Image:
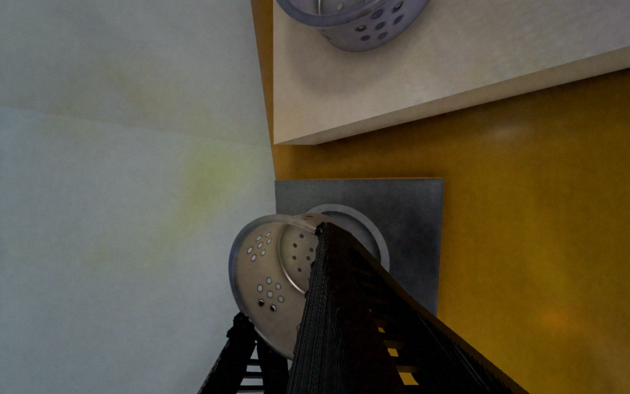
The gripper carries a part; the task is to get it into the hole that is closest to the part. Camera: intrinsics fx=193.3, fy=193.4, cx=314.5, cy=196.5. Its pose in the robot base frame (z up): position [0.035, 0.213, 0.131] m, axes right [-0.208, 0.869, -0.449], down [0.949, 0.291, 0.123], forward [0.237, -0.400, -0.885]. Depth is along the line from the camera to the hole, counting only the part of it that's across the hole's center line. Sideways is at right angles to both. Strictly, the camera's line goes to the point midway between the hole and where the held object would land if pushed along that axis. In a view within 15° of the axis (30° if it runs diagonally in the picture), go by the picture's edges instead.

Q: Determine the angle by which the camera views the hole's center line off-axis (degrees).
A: 31°

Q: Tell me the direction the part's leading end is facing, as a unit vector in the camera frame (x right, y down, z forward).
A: [0.41, -0.17, 0.90]

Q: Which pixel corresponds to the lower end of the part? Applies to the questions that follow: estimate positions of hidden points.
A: (317, 258)

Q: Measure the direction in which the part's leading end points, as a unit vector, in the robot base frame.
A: [-0.03, -0.05, -1.00]

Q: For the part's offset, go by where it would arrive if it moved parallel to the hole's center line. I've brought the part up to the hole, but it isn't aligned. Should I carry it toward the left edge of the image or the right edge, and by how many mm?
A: The right edge, 6.3 mm

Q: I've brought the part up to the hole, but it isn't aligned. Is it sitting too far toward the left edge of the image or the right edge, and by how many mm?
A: The left edge, 6.3 mm

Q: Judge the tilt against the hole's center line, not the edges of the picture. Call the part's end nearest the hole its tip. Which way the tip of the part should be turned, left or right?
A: It should be turned to the right.

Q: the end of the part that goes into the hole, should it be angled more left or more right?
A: right

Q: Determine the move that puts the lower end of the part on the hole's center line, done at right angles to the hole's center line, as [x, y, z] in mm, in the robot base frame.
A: [8.6, 2.8, 0.0]

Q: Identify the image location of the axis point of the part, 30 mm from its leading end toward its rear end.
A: (293, 285)

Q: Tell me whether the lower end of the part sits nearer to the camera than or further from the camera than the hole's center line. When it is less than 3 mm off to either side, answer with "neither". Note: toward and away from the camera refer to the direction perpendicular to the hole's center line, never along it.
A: Nearer

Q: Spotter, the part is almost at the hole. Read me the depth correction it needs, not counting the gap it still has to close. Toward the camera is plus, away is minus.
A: -6.4 mm

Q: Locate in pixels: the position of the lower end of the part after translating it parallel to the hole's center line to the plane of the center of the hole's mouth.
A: (334, 243)

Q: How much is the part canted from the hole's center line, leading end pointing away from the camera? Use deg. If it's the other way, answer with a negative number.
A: 0

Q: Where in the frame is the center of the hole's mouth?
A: (334, 254)

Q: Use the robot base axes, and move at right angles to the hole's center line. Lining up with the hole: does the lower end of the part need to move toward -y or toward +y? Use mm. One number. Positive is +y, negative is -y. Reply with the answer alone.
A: 2.8
